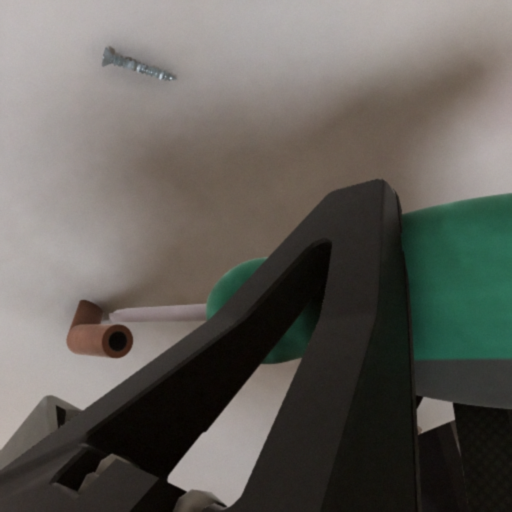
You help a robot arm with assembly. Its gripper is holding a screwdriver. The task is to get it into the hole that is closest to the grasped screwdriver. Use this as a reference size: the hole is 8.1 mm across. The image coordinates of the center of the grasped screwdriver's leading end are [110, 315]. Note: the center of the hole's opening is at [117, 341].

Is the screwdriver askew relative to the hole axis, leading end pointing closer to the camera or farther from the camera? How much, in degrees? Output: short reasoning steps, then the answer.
If it were straight, the screwdriver would be seen about 24° from end-on
It's seen about 24° from end-on
Its back end leans 24 - 24 = 0°
So: 0 degrees
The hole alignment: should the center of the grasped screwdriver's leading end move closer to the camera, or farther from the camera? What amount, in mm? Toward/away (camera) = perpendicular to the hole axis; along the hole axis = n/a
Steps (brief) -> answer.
Leading end at [110, 315], hole at [117, 341]
Gap along the axis ≈ 18.5 mm
Pushed straight in, it lands at [90, 316]
Its miss has a component of 28.6 px closer to the camera
Scale that way ≈ 2.3 px/mm
Offset = 28.6 / 2.3 = 12.4 mm
So: 12.4 mm farther
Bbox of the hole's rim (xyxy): [108, 331, 126, 350]
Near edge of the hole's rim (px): [108, 341]
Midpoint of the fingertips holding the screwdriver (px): [411, 248]
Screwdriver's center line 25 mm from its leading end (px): [141, 314]
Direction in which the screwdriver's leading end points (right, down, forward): [-0.64, 0.11, 0.76]
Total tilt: 0 degrees
